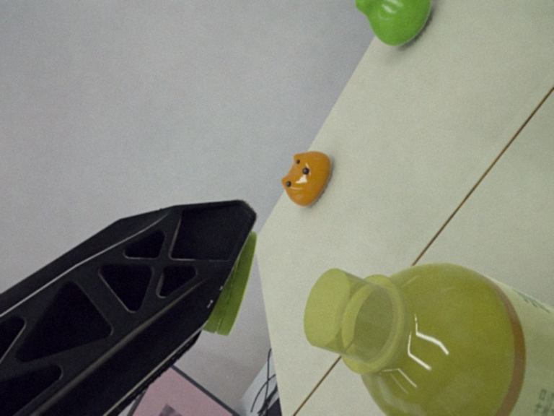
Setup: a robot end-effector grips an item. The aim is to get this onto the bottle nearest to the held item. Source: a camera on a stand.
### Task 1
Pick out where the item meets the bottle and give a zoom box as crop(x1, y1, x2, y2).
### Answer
crop(210, 166, 460, 416)
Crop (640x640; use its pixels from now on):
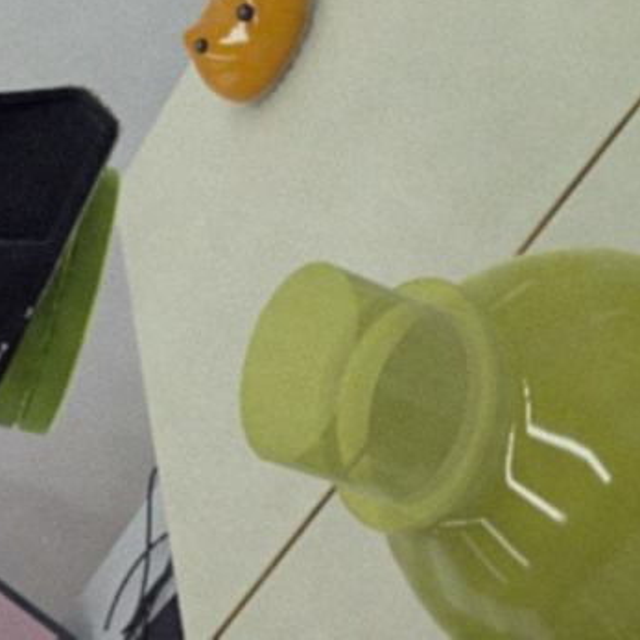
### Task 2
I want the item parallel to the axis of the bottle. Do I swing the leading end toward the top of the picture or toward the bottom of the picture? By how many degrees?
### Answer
4 deg down
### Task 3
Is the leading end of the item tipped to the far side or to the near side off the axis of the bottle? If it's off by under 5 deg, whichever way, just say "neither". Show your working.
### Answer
If it were straight, the item would be seen about 73° from end-on
It's seen about 85° from end-on
Its rear end leans 85 - 73 = 12° to the far side, so its leading end points to the near side
Answer: near side
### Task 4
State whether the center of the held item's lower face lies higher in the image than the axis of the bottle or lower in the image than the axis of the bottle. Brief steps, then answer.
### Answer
Leading end at [83, 298], bottle at [293, 358]
Gap along the axis ≈ 27.1 mm
Pushed straight on, it lands at [289, 372]
Its miss has a component of 14.6 px toward the bottom of the picture
Scale that way ≈ 8.65 px/mm
Offset = 14.6 / 8.65 = 1.7 mm
Answer: lower
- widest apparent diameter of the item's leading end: 277 px
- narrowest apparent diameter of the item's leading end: 25 px
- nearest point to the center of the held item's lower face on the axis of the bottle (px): [89, 283]
